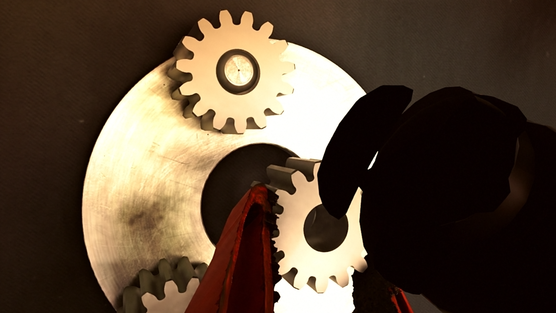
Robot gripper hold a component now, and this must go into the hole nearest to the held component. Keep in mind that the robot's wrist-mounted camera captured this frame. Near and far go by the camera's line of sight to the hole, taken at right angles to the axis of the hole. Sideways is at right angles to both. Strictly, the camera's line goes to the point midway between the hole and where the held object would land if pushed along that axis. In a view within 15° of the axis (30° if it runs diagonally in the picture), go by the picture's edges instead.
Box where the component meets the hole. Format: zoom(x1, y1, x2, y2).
zoom(140, 63, 390, 313)
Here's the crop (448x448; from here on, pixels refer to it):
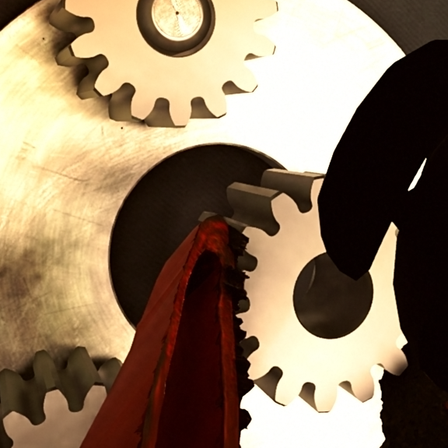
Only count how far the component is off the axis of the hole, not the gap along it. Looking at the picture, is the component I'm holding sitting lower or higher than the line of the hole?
higher
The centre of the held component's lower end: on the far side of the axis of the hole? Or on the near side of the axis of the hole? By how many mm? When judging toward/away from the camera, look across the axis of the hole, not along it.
Far side, 5.9 mm
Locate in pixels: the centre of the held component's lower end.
(281, 270)
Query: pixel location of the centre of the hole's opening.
(218, 253)
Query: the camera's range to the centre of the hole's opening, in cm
17.7 cm
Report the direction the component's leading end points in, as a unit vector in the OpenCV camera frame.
[-0.33, -0.05, 0.94]
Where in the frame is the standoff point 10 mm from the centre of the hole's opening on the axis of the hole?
(232, 260)
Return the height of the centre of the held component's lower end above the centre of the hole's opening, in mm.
22.0 mm
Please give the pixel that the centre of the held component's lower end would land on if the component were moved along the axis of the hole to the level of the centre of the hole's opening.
(245, 252)
